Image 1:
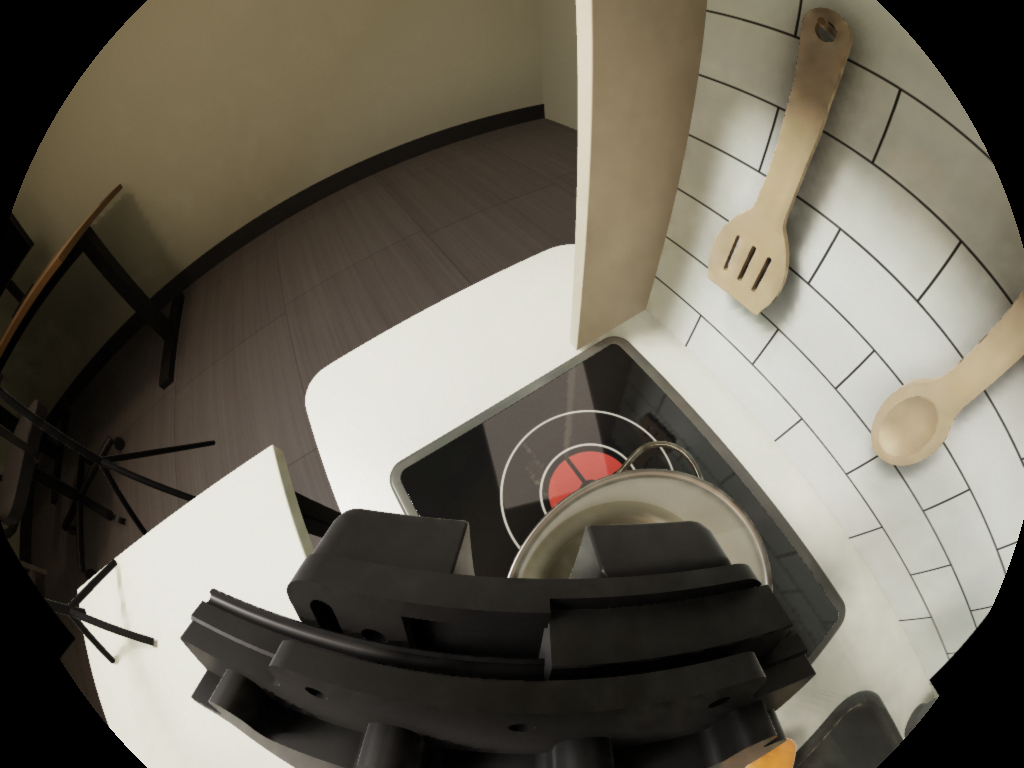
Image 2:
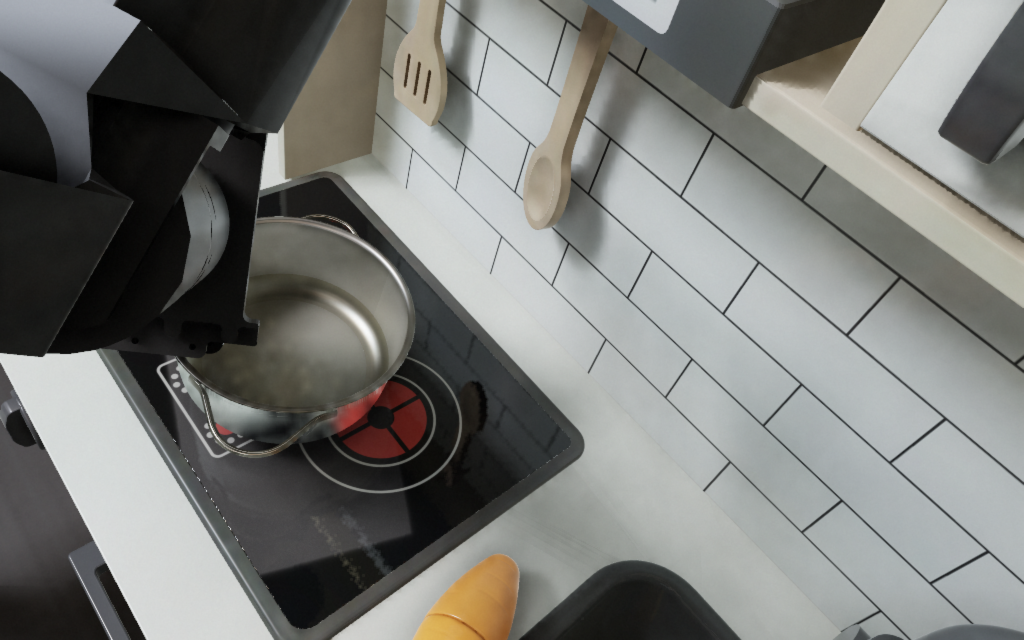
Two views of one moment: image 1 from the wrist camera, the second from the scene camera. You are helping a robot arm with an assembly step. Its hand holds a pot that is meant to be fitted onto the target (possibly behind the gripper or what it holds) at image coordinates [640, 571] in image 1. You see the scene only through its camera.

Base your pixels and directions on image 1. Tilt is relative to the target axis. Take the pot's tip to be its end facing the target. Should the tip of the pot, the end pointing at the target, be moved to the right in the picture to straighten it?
Yes

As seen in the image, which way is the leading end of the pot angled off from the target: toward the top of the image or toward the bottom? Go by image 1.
top

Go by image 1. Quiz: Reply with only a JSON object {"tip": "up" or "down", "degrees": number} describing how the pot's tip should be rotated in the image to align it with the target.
{"tip": "down", "degrees": 3}

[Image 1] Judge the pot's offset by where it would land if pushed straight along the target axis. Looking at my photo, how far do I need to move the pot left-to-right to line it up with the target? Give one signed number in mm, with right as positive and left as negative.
+15.3 mm

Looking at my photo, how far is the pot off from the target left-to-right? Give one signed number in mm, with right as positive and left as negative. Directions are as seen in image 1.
-15.3 mm

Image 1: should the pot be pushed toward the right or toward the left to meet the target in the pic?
toward the right

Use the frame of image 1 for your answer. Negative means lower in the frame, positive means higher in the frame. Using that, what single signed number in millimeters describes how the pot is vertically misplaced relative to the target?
-15.4 mm

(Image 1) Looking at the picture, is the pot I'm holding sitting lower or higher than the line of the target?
lower
